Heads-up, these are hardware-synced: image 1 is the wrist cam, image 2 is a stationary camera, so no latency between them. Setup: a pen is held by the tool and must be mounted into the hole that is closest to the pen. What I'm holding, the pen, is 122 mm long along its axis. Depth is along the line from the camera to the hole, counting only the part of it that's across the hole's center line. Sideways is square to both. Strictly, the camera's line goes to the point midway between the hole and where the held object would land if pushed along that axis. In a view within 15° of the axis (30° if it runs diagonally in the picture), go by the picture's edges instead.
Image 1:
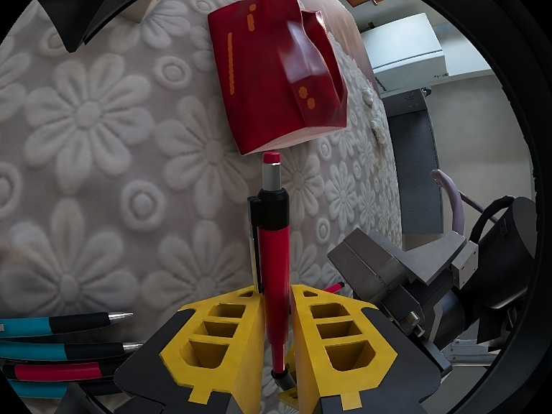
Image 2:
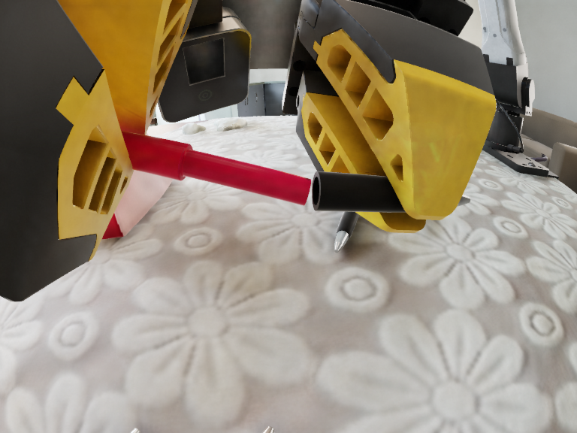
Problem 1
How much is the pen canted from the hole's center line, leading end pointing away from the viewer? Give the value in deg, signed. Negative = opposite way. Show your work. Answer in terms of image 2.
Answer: If it were straight, the pen would be seen about 79° from end-on
It's seen about 83° from end-on
Its rear end leans 83 - 79 = 4° away from the viewer, so its leading end points toward the viewer
Answer: -4

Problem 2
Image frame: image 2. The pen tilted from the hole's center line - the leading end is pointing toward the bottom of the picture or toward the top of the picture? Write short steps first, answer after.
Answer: Leading end at (307, 192)
50 mm back along its center line: (141, 153)
If it were straight, that would be at (130, 189)
The difference has a component of 37.6 px toward the top of the picture
At about 3.46 px/mm, that's 37.6 / 3.46 = 10.9 mm
Its rear end leans asin(10.9 / 50) = 13° that way, so its leading end points toward the bottom of the picture
Answer: down

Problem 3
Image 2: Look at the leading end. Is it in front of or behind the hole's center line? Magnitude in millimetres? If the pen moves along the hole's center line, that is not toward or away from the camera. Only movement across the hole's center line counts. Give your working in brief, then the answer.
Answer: Image 2: leading end at (307, 192), hole at (315, 191)
Image 1: leading end at (278, 368), hole at (279, 372)
Let g be the gap along the axis, d the offset away from image 2's camera, and s the offset downward in image 2
s ≈ 0.5 mm
In image 2 it looks 2.3 mm out along the axis: 0.97 g + 0.23 d = 2.3
In image 1 it looks 1.1 mm across the axis (right is positive): 0.68 d - 0.73 s = 1.1
Solving: g = 1.9 mm, d = 2.2 mm
Answer: behind, 2.2 mm

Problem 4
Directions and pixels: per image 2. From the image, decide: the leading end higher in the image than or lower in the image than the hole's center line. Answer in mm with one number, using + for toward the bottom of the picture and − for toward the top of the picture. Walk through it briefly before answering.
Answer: Leading end at (307, 192), hole at (315, 191)
Gap along the axis ≈ 1.9 mm
Pushed straight in, it lands at (314, 192)
Its miss has a component of 1.8 px toward the bottom of the picture
Scale that way ≈ 3.69 px/mm
Offset = 1.8 / 3.69 = 0.5 mm
Answer: 0.5

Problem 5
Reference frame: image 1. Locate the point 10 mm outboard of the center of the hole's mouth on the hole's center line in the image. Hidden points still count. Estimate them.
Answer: (275, 365)

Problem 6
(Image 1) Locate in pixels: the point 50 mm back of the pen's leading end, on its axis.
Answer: (276, 319)

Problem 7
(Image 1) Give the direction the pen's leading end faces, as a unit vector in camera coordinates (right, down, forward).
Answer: [0.03, 0.93, 0.36]

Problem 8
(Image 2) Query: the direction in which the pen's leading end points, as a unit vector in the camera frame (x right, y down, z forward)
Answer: [0.97, 0.24, 0.07]

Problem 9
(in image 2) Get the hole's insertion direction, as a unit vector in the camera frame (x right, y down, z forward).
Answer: [0.99, 0.02, 0.13]

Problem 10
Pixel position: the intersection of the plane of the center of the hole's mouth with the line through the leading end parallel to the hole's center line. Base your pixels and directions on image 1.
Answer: (279, 369)
